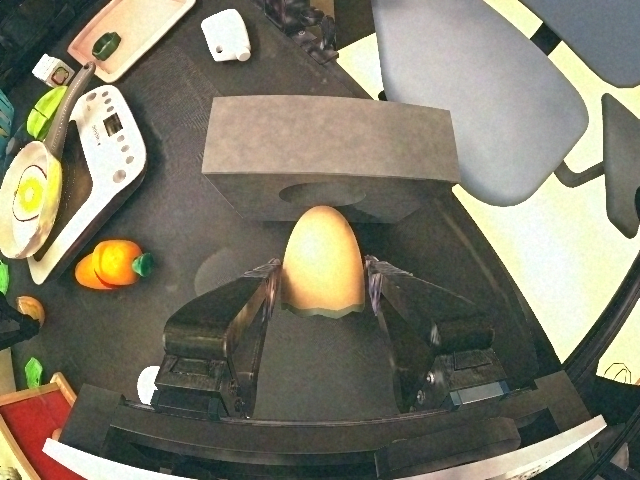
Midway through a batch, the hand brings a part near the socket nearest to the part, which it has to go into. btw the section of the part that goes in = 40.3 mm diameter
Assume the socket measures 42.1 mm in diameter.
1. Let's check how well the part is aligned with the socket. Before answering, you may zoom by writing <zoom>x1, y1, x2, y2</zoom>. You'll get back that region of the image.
<zoom>220, 150, 420, 350</zoom>
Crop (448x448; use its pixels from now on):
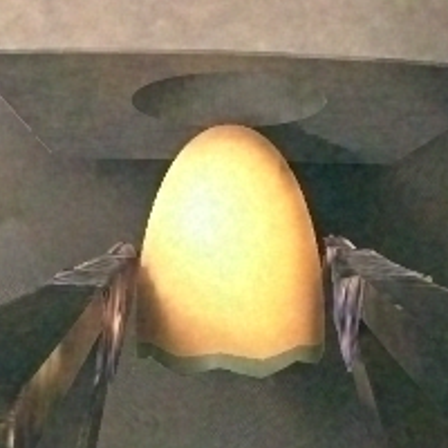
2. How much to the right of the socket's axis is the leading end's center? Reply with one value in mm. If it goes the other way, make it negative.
+0.3
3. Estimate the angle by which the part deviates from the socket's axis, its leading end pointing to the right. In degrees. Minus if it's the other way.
-1
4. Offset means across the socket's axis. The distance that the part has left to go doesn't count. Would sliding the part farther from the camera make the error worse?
Yes
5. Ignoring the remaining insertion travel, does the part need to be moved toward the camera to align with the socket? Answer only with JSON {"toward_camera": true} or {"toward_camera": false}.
{"toward_camera": true}
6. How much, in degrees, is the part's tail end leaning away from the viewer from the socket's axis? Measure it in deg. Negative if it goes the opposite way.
+10
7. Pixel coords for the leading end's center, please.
(229, 124)
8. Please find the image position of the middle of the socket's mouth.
(228, 103)
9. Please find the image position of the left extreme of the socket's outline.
(132, 103)
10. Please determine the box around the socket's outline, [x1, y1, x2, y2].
[131, 72, 326, 127]
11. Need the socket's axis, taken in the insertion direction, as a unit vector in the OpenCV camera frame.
[0.01, -0.99, 0.14]
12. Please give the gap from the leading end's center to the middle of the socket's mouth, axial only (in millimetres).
3.5 mm
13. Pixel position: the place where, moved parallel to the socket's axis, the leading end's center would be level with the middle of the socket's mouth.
(229, 110)
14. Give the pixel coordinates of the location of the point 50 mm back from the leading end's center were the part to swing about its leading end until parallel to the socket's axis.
(228, 352)
